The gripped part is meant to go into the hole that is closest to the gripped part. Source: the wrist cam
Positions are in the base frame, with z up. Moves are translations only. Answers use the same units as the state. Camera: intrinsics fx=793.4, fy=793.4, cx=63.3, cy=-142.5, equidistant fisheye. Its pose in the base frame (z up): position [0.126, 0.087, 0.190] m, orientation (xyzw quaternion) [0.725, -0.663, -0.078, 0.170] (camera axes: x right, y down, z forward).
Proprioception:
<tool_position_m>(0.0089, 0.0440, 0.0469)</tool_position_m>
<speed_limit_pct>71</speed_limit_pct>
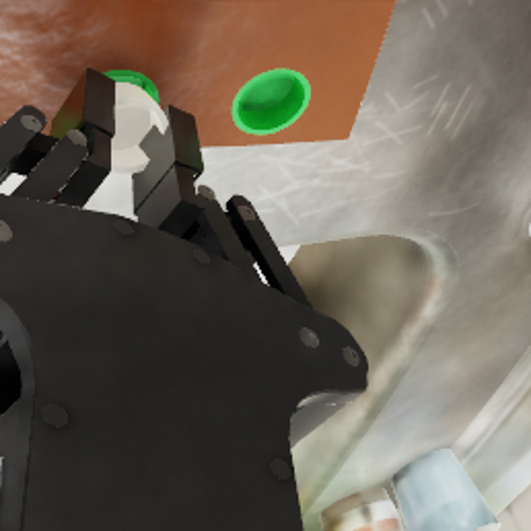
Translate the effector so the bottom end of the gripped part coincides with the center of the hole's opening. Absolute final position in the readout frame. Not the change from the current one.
(0.0060, 0.0426, 0.0381)
